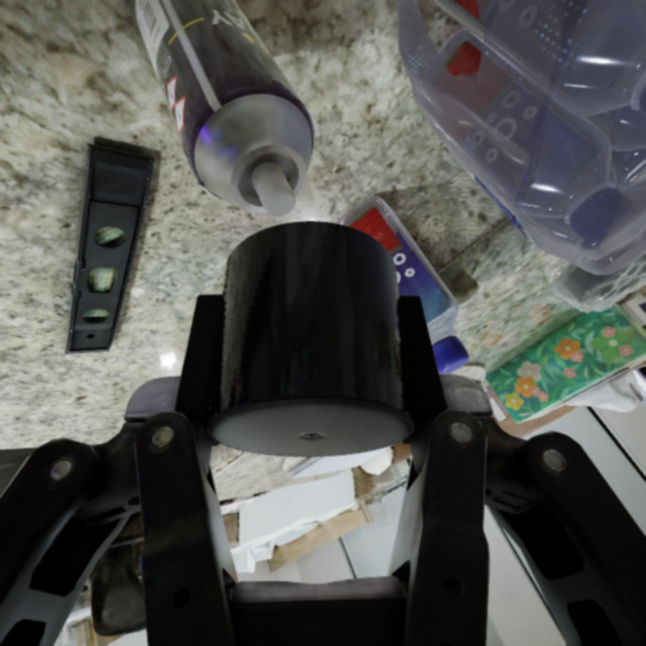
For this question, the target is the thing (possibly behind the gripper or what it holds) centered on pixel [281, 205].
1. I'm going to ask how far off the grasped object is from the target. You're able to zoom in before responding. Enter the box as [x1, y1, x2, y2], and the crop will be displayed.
[210, 160, 490, 440]
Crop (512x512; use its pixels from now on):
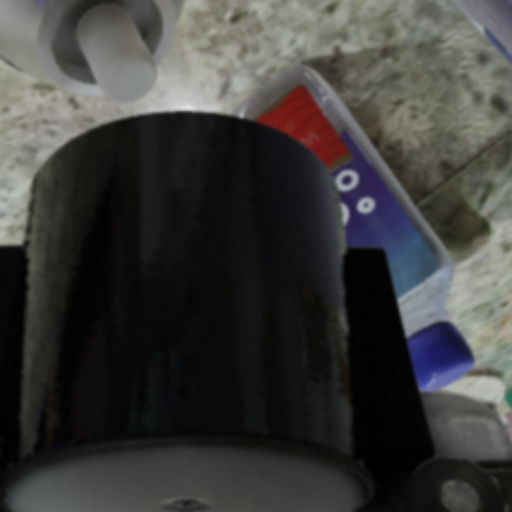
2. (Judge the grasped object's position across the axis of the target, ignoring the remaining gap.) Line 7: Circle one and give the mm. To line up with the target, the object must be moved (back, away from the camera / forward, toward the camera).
Back, away from the camera, 4 mm
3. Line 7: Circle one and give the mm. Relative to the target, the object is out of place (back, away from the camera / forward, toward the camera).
Forward, toward the camera, 4 mm
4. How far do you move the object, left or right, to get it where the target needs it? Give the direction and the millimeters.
3 mm right
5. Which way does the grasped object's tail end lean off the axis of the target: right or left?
left
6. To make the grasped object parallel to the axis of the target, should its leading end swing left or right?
left
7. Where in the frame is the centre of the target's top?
[131, 82]
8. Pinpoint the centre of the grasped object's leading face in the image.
[184, 221]
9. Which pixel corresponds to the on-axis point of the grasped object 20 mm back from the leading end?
[185, 326]
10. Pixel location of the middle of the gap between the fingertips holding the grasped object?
[183, 269]
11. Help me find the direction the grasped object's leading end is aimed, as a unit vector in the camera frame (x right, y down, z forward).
[-0.02, -0.86, 0.50]
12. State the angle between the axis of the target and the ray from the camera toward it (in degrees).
45.0
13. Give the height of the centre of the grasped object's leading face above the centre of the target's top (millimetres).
38
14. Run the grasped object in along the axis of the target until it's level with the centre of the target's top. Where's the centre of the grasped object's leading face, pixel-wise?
[111, 75]
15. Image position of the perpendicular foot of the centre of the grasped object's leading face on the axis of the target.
[205, 225]
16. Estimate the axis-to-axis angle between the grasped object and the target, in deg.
21.7
